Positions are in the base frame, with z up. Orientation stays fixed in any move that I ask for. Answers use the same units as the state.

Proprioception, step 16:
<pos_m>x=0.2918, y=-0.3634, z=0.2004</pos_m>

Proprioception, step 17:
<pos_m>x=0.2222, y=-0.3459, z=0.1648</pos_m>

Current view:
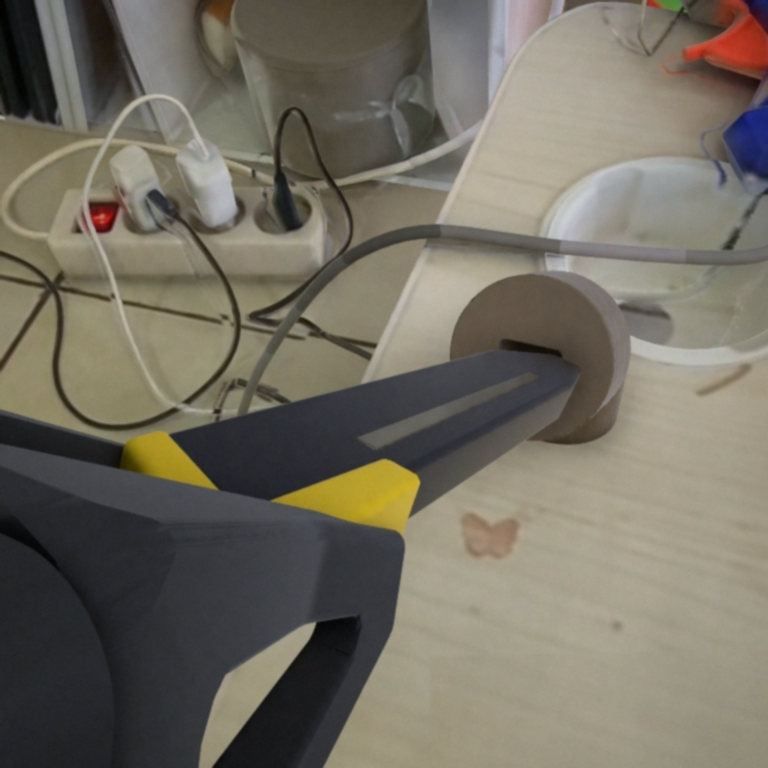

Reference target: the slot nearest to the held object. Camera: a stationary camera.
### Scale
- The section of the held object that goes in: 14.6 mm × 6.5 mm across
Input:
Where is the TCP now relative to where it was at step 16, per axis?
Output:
x=-0.0696, y=0.0175, z=-0.0356
